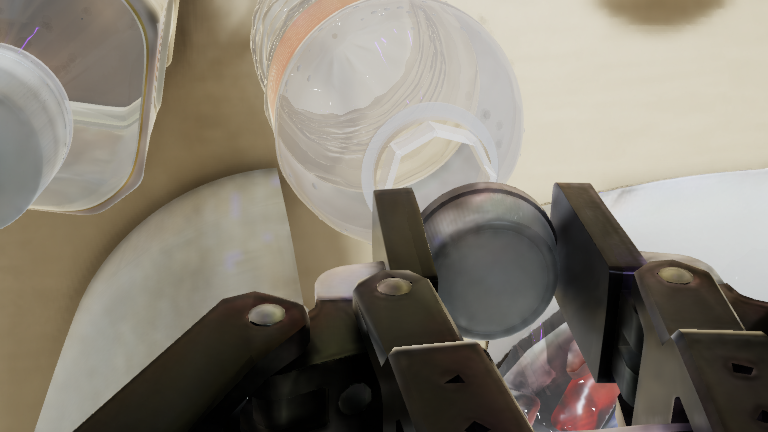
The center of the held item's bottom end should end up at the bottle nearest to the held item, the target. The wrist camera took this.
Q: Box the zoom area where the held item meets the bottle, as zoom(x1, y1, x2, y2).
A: zoom(280, 130, 570, 420)
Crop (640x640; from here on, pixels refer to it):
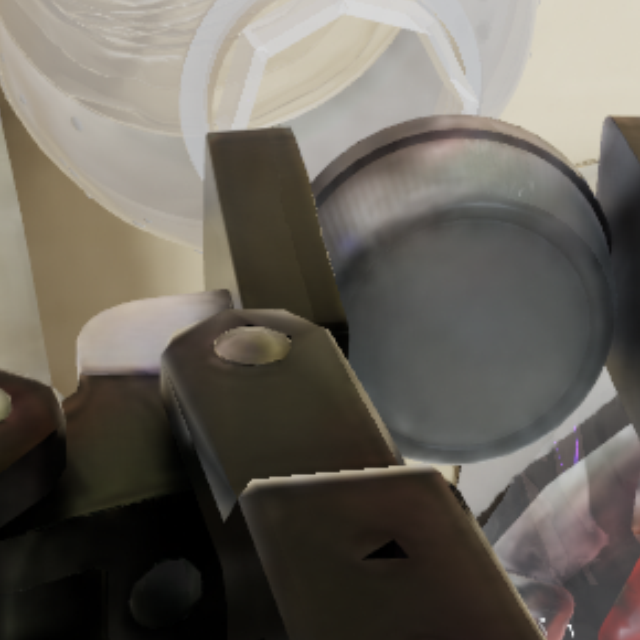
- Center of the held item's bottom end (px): (442, 272)
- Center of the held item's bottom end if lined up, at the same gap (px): (409, 199)
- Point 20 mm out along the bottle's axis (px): (407, 196)
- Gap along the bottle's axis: 21 mm

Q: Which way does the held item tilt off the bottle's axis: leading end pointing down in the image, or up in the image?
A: Up

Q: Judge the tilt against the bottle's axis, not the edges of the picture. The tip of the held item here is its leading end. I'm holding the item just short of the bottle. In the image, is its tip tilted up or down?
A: Up
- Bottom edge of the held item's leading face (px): (434, 420)

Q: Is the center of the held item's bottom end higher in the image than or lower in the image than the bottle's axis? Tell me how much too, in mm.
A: 7 mm lower
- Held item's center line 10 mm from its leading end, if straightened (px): (475, 319)
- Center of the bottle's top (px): (354, 123)
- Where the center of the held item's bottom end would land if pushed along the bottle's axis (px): (384, 190)

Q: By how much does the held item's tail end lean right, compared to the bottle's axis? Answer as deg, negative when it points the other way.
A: -5
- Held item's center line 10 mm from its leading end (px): (464, 327)
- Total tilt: 7°
